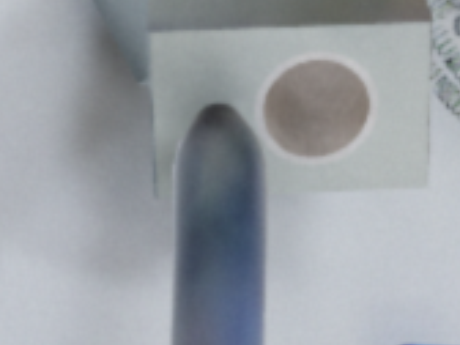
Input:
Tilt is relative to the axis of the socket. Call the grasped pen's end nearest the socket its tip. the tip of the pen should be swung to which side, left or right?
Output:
left
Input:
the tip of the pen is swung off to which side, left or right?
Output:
right
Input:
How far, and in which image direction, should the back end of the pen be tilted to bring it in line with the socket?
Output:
2° to the right
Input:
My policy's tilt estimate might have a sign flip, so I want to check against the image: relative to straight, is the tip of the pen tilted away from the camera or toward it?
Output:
The tip is tilted toward the camera.
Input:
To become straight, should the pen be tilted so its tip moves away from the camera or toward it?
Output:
It should be tilted so its tip moves away from the camera.
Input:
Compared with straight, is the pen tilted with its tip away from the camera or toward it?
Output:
It's tilted with its tip toward the camera.
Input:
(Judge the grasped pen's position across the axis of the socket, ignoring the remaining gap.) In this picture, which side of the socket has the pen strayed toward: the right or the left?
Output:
It has strayed toward the left.
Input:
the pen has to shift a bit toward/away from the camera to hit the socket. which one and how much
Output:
away, 1.8 mm
